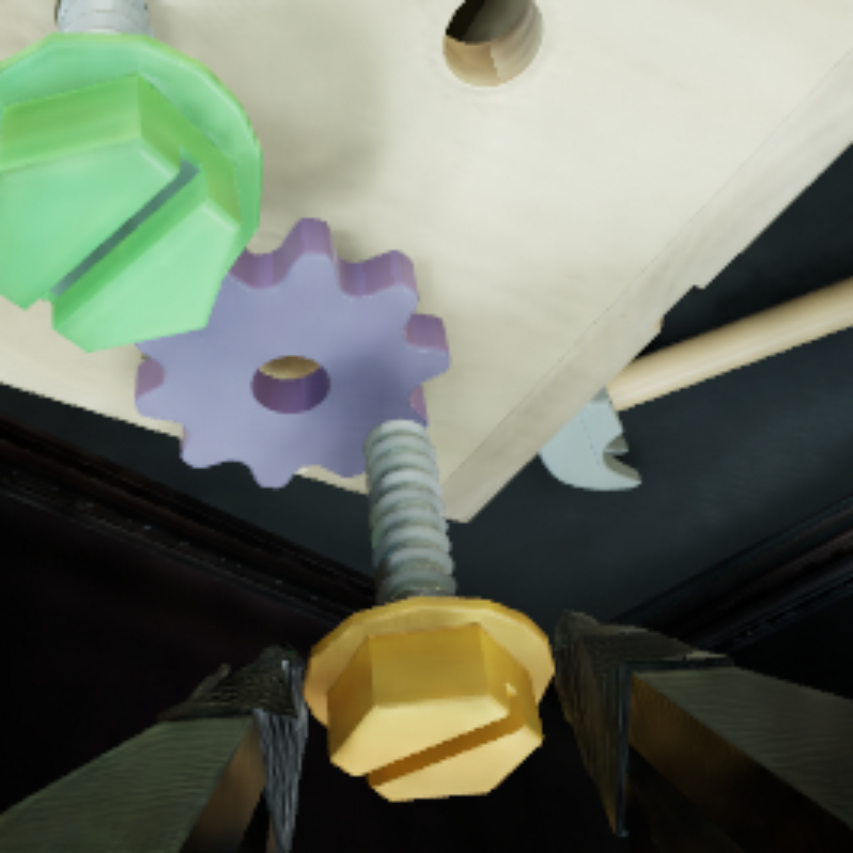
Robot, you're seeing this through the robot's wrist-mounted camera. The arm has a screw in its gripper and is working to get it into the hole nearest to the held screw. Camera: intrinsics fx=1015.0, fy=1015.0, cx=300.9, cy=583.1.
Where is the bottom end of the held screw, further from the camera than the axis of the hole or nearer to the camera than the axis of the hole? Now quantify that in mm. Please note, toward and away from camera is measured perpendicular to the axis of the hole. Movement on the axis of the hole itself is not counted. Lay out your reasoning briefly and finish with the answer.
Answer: Leading end at (396, 442), hole at (290, 386)
Gap along the axis ≈ 10.6 mm
Pushed straight in, it lands at (390, 396)
Its miss has a component of 20.3 px further from the camera
Scale that way ≈ 4.23 px/mm
Offset = 20.3 / 4.23 = 4.8 mm
Answer: 4.8 mm further
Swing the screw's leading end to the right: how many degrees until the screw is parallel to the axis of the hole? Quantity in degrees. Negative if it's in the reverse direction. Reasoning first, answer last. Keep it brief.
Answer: Leading end at (396, 442)
50 mm back along its center line: (425, 690)
If it were straight, that would be at (431, 709)
The difference has a component of 5.7 px to the left
At about 7.36 px/mm, that's 5.7 / 7.36 = 0.8 mm
Its tail end leans asin(0.8 / 50) = 1° that way, so its leading end points to the right
Answer: -1
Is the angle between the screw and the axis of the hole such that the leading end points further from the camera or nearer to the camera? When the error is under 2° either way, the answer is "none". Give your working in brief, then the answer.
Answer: Leading end at (396, 442)
50 mm back along its center line: (425, 690)
If it were straight, that would be at (431, 709)
The difference has a component of 17.4 px nearer to the camera
At about 3.45 px/mm, that's 17.4 / 3.45 = 5.0 mm
Its tail end leans asin(5.0 / 50) = 6° that way, so its leading end points further from the camera
Answer: further
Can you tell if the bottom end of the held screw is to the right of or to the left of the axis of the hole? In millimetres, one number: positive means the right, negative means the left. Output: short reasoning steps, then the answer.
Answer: Leading end at (396, 442), hole at (290, 386)
Gap along the axis ≈ 10.6 mm
Pushed straight in, it lands at (390, 396)
Its miss has a component of 98.0 px to the right
Scale that way ≈ 5.86 px/mm
Offset = 98.0 / 5.86 = 16.7 mm
Answer: 16.7
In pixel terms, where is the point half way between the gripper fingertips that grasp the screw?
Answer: (421, 647)
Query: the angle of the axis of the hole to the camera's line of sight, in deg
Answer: 44
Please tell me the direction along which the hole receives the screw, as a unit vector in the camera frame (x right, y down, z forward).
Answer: [-0.04, -0.82, 0.57]
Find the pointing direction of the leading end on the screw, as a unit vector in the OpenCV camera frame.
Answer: [-0.02, -0.76, 0.65]
